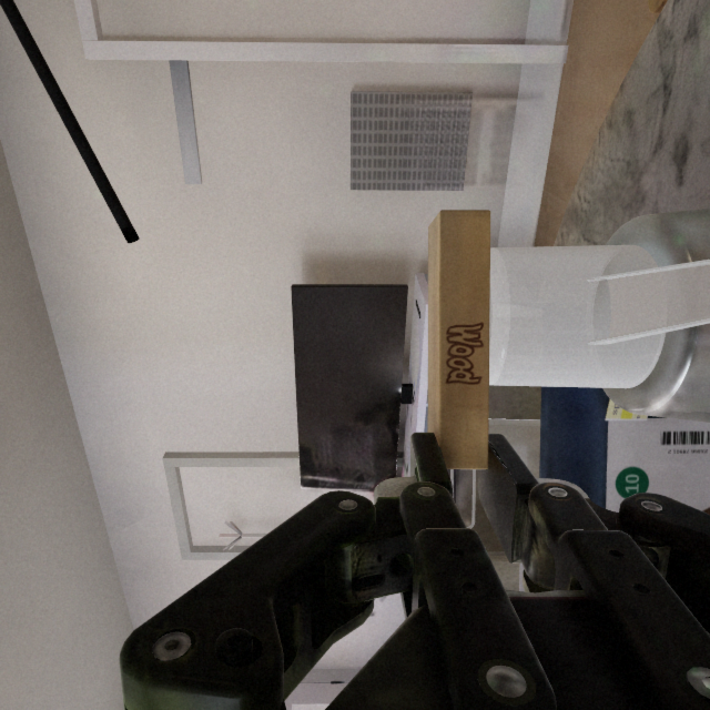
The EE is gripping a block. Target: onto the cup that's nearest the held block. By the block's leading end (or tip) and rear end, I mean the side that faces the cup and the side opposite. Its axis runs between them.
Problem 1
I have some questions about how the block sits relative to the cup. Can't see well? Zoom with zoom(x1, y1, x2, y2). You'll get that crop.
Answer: zoom(270, 180, 640, 550)
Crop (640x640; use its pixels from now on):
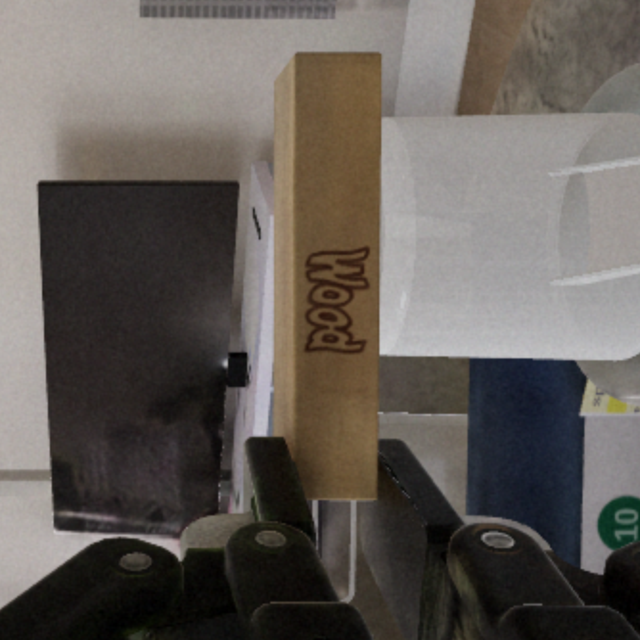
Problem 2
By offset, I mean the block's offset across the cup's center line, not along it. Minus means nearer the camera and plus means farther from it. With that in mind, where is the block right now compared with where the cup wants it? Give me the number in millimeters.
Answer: -10 mm
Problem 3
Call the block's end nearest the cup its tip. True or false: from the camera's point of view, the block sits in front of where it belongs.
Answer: True
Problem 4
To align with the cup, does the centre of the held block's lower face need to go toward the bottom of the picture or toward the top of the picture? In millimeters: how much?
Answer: 7 mm up
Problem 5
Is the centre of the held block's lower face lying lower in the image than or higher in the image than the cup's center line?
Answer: Lower
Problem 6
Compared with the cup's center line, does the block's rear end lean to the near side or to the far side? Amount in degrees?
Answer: 1 degree to the far side
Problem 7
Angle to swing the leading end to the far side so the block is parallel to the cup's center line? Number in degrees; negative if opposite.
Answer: 1
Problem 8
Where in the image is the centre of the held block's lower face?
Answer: [363, 277]
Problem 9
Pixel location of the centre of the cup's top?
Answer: [358, 236]
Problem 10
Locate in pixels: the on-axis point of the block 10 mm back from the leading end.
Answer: [307, 277]
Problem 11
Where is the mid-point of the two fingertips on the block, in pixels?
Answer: [321, 488]
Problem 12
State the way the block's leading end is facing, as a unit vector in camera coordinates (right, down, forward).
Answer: [1.00, -0.01, 0.00]
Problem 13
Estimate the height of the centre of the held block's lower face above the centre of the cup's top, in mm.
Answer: 1
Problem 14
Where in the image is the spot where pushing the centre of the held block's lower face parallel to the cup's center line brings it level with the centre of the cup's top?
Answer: [370, 277]
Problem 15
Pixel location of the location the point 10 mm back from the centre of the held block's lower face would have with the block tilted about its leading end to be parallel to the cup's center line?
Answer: [307, 277]
